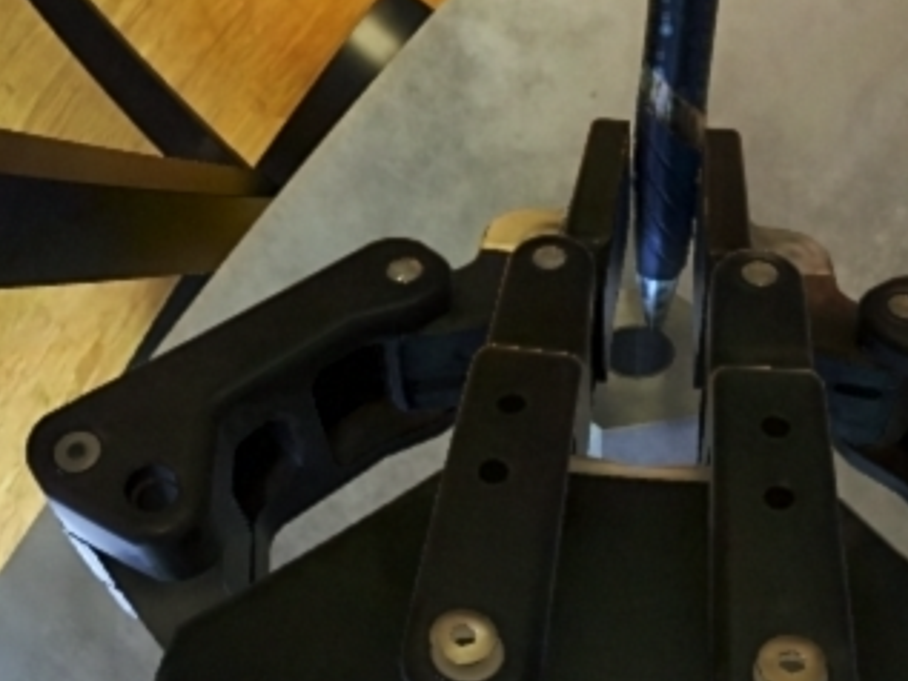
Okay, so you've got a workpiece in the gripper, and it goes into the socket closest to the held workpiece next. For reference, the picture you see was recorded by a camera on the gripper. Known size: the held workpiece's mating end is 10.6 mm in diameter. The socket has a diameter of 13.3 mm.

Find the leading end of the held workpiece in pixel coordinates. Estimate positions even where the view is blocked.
(654, 326)
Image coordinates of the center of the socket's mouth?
(635, 350)
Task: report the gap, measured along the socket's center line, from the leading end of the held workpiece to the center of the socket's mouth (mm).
1.6 mm
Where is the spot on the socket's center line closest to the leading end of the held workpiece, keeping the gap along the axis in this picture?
(635, 345)
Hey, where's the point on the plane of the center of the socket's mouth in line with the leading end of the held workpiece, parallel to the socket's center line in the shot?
(654, 332)
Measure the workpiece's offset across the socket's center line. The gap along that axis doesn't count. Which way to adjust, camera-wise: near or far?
Near.
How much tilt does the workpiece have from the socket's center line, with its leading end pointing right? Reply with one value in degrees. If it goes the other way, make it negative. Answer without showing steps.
-1
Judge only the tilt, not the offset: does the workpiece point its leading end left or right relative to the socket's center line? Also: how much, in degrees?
left, 1 deg
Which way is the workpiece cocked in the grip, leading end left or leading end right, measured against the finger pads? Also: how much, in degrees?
left, 1 deg
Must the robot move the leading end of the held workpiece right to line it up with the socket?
no
